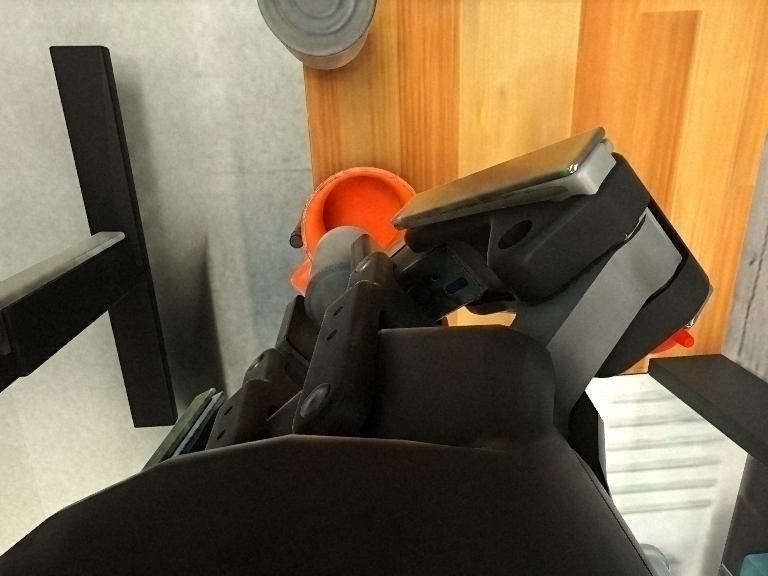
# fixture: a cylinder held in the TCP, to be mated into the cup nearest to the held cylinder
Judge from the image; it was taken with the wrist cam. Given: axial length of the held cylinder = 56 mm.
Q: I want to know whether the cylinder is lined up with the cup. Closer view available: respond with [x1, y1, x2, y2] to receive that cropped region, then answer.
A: [170, 80, 440, 350]
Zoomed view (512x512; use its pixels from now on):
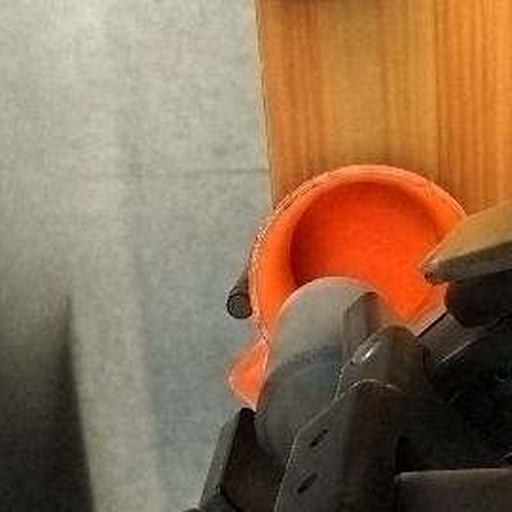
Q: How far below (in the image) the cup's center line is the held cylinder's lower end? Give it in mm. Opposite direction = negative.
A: 6.7
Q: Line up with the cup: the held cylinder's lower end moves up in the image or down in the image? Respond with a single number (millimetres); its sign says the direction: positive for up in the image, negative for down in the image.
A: 6.7
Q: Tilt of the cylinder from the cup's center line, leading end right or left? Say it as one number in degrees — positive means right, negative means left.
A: 1
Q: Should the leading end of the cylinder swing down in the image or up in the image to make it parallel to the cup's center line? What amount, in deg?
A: 0°
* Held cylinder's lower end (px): (336, 337)
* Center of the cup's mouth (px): (369, 287)
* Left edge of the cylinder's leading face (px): (273, 338)
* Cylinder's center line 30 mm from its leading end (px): (336, 381)
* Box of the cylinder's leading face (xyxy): [273, 276, 399, 396]
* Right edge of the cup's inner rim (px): (481, 285)
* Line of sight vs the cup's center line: 13°
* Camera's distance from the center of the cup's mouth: 23.0 cm
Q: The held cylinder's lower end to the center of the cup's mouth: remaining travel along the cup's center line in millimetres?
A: Unclear when looking along the axis: about 16 to 40 mm. A side view would help.
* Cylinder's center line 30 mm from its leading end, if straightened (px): (337, 380)
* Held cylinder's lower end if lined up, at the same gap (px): (373, 308)
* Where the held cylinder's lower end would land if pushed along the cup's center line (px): (336, 315)
